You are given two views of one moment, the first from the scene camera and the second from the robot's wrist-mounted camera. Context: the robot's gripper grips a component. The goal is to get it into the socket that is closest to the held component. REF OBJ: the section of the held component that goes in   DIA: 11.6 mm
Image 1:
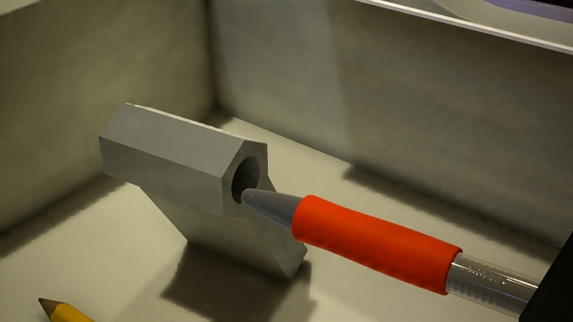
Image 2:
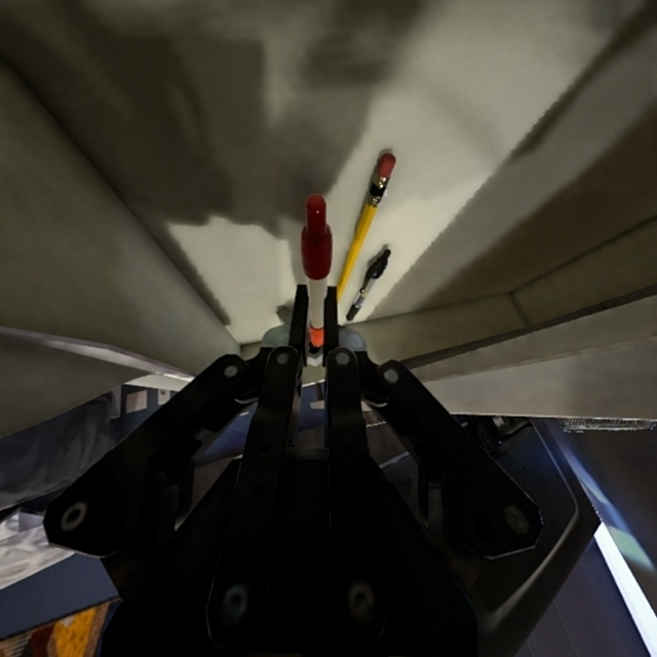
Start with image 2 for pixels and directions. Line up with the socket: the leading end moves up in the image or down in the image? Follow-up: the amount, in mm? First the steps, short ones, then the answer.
Leading end at (318, 344), socket at (313, 347)
Gap along the axis ≈ 2.8 mm
Pushed straight in, it lands at (318, 345)
Its miss has a component of 2.2 px up in the image
Scale that way ≈ 1.03 px/mm
Offset = 2.2 / 1.03 = 2.1 mm
=> down, 2.1 mm

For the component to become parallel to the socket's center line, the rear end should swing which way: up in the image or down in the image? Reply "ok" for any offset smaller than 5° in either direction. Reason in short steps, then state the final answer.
Leading end at (318, 344)
50 mm back along its center line: (317, 325)
If it were straight, that would be at (318, 326)
The difference has a component of 1.1 px up in the image
At about 1.33 px/mm, that's 1.1 / 1.33 = 0.8 mm
Its rear end leans asin(0.8 / 50) = 1° that way, so its leading end points down in the image
=> ok

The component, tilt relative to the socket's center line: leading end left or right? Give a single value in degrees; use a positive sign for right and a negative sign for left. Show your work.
Leading end at (318, 344)
50 mm back along its center line: (317, 325)
If it were straight, that would be at (318, 326)
The difference has a component of 0.1 px left
At about 1.42 px/mm, that's 0.1 / 1.42 = 0.1 mm
Its rear end leans asin(0.1 / 50) = 0° that way
=> 0
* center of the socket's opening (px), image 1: (246, 179)
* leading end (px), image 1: (244, 195)
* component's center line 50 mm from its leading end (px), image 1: (429, 263)
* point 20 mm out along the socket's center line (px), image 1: (312, 202)
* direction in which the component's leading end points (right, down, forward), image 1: [-0.84, -0.28, 0.46]
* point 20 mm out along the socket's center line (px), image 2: (313, 341)
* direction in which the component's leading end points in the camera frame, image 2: [-0.05, 0.34, 0.94]
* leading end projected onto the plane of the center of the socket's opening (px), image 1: (235, 192)

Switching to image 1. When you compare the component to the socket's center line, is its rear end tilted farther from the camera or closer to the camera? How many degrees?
farther, 1°
